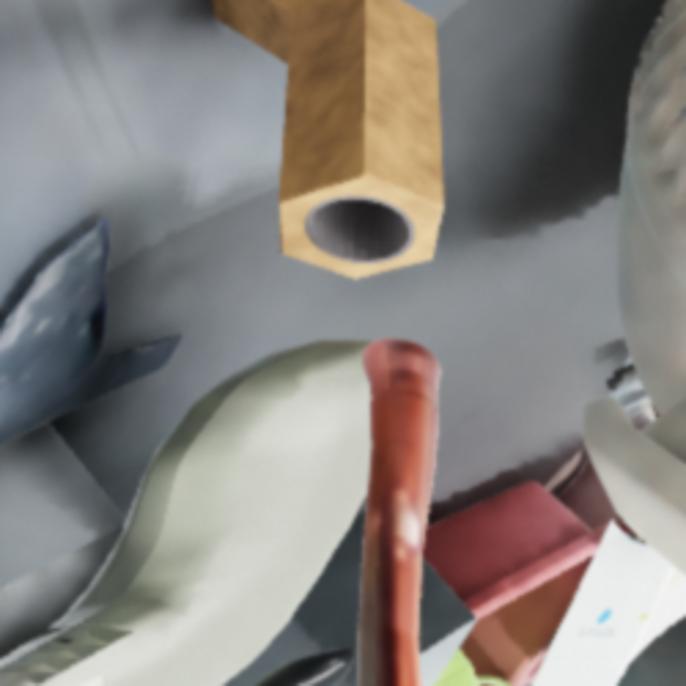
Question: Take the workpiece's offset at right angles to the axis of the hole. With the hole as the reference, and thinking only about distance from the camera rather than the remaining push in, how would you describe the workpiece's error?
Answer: Further from the camera than the target
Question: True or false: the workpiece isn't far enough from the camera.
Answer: False
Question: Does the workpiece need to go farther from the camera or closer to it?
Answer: Closer to the camera, by 2 mm.
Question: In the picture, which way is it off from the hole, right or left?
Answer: right
